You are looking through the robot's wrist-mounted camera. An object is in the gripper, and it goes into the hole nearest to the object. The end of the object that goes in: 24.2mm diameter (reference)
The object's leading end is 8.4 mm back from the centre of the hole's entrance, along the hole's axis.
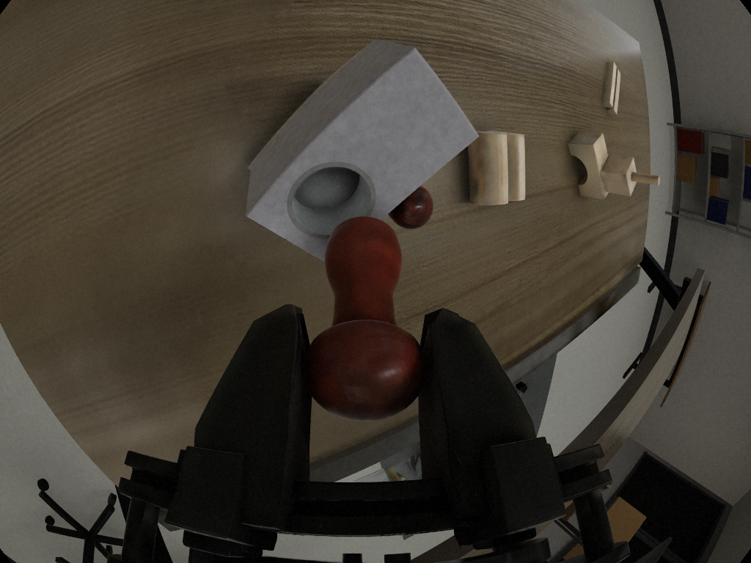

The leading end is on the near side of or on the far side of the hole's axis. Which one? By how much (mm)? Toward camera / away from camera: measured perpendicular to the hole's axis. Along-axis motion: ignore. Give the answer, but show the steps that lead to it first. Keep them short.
Leading end at (363, 244), hole at (332, 202)
Gap along the axis ≈ 8.4 mm
Pushed straight in, it lands at (357, 229)
Its miss has a component of 34.0 px to the far side
Scale that way ≈ 2.4 px/mm
Offset = 34.0 / 2.4 = 14.2 mm
Answer: far side, 14.2 mm
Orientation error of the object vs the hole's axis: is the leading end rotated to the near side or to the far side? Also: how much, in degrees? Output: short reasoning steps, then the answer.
If it were straight, the object would be seen about 42° from end-on
It's seen about 37° from end-on
Its rear end leans 42 - 37 = 5° to the near side, so its leading end points to the far side
Answer: far side, 5°
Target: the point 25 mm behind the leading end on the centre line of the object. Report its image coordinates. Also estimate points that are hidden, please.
(363, 300)
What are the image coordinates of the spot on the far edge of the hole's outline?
(343, 232)
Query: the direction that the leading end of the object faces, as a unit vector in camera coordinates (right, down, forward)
[-0.03, -0.69, 0.72]
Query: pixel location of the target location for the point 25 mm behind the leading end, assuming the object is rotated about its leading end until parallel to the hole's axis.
(385, 301)
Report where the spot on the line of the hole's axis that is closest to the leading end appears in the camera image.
(336, 217)
